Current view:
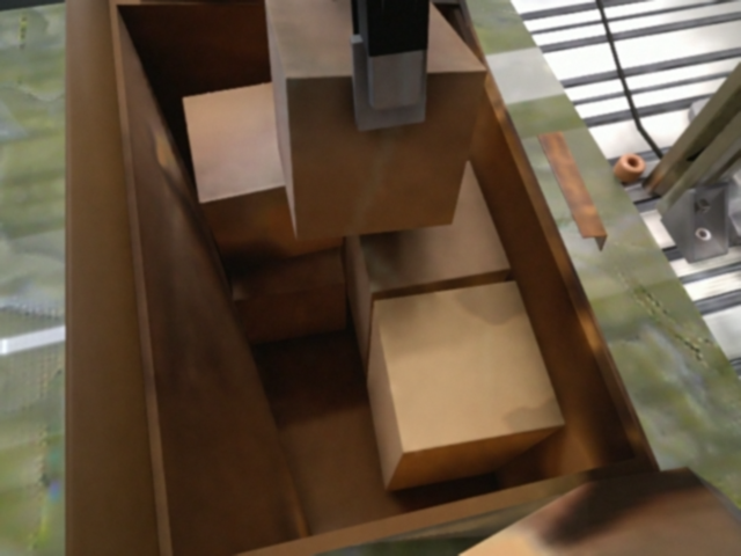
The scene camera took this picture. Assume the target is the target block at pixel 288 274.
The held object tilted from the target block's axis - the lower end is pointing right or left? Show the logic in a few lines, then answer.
Lower end at (359, 184)
20 mm back along its center line: (363, 138)
If it were straight, that would be at (360, 148)
The difference has a component of 4.8 px right
At about 2.82 px/mm, that's 4.8 / 2.82 = 1.7 mm
Its rear end leans asin(1.7 / 20) = 5° that way, so its lower end points left
Final answer: Left

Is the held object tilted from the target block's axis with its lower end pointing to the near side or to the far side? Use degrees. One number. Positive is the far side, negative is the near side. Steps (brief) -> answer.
If it were straight, the held object would be seen about 39° from end-on
It's seen about 54° from end-on
Its rear end leans 54 - 39 = 15° to the far side, so its lower end points to the near side
Final answer: -15

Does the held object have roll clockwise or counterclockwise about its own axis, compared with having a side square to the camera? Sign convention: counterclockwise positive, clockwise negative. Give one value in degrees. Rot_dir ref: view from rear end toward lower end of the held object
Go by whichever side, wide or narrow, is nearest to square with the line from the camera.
15

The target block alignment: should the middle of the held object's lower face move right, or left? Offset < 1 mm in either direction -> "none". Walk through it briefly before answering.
Lower end at (359, 184), target block at (288, 274)
Gap along the axis ≈ 65.1 mm
Pushed straight on, it lands at (358, 268)
Its miss has a component of 70.3 px right
Scale that way ≈ 2.05 px/mm
Offset = 70.3 / 2.05 = 34.3 mm
Final answer: Left
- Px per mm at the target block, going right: 2.1
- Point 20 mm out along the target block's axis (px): (283, 253)
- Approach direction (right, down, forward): [-0.03, 0.48, 0.88]
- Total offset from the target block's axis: 34.3 mm
